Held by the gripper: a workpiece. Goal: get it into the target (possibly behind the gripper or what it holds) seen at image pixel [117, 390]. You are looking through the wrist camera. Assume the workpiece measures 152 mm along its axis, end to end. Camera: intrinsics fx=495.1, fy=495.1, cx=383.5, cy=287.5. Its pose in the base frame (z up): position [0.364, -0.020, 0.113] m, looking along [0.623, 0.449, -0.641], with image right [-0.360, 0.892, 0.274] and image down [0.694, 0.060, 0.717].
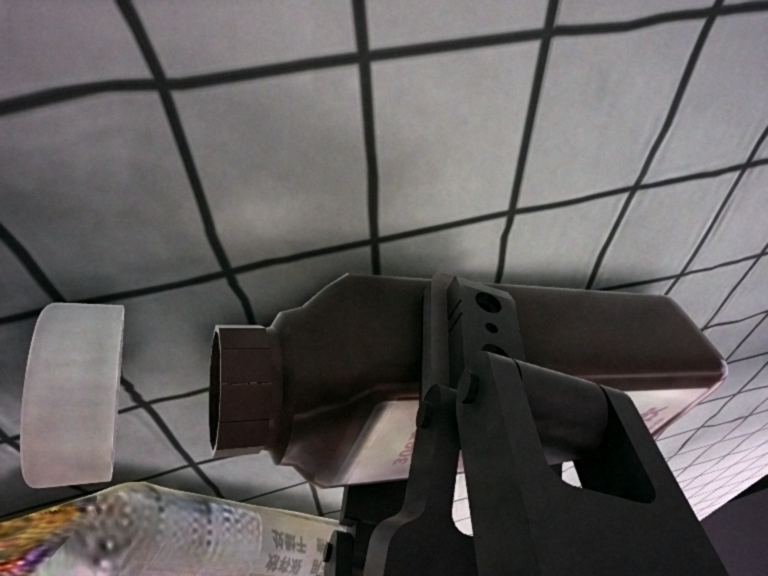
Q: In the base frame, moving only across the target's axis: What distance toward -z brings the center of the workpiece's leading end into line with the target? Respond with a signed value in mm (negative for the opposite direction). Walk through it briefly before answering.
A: Move toward the bottom of the picture ≈ -0.4 mm, along [0.55, 0.00, 0.83]
Move away from the viewer ≈ -3.7 mm, along [0.83, 0.00, -0.55]
z: -0.4 × 0.83 + -3.7 × -0.55 = 1.7 mm
Answer: -1.7

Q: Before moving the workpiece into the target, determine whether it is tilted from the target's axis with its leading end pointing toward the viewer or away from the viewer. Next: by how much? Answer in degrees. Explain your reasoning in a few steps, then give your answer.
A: Leading end at (213, 389)
50 mm back along its center line: (398, 384)
If it were straight, that would be at (394, 384)
The difference has a component of 4.8 px toward the viewer
At about 1.65 px/mm, that's 4.8 / 1.65 = 2.9 mm
Its rear end leans asin(2.9 / 50) = 3° that way, so its leading end points away from the viewer
Answer: 3° away

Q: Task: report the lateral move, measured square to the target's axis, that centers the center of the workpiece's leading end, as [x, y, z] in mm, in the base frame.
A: [-3.3, 0.0, 1.7]

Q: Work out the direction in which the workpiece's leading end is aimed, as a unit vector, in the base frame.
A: [0.05, -1.00, -0.04]

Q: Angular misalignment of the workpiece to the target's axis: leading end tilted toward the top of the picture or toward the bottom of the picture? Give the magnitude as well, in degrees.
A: 0°
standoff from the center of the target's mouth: 20.6 mm
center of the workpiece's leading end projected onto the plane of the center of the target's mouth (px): (118, 391)
